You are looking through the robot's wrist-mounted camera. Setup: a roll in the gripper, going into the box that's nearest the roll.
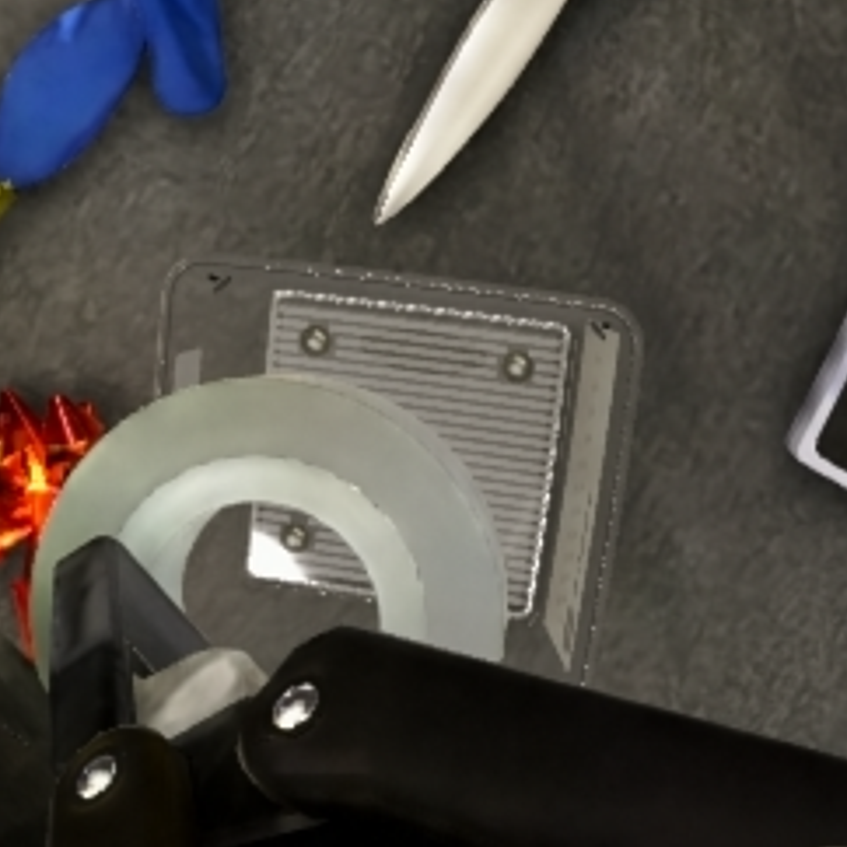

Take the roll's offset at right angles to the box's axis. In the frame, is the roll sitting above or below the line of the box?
Above
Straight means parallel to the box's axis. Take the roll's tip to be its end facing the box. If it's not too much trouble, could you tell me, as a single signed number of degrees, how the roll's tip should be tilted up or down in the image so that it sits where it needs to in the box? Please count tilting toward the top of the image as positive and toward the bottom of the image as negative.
+5.6°
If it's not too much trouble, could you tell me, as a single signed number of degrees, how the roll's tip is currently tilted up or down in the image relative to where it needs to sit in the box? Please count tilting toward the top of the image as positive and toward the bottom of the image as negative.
-5.6°
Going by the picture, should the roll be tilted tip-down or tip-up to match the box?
tip-up
